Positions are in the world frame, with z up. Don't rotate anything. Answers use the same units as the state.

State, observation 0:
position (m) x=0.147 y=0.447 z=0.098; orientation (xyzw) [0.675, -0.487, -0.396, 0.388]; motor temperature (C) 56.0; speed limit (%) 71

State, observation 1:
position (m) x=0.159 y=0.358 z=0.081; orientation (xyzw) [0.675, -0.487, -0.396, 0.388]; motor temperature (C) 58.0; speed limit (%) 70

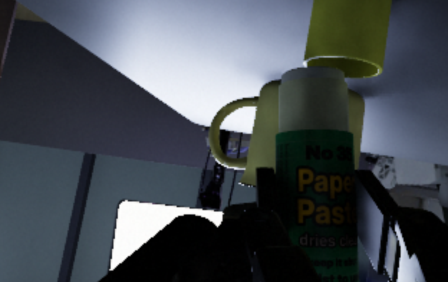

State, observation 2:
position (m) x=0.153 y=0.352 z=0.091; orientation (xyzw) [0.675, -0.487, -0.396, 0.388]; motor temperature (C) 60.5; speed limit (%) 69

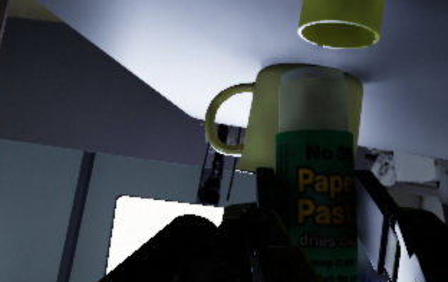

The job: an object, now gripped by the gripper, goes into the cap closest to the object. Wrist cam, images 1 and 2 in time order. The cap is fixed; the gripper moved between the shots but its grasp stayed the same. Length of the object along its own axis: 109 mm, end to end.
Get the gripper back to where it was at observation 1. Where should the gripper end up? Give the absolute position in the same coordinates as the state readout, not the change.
x=0.159 y=0.358 z=0.081
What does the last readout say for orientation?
[0.675, -0.487, -0.396, 0.388]
